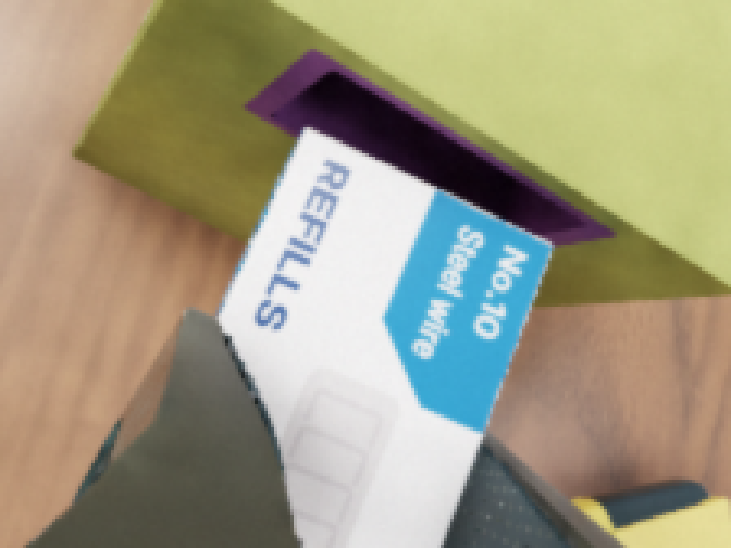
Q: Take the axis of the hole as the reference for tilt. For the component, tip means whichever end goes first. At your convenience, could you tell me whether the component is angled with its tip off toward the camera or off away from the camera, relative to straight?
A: Toward
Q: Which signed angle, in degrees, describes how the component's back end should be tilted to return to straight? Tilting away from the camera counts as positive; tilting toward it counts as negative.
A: -6°
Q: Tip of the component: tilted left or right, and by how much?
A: Right by 2°
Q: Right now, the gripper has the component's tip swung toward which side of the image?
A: Right
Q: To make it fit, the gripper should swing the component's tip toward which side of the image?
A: Left
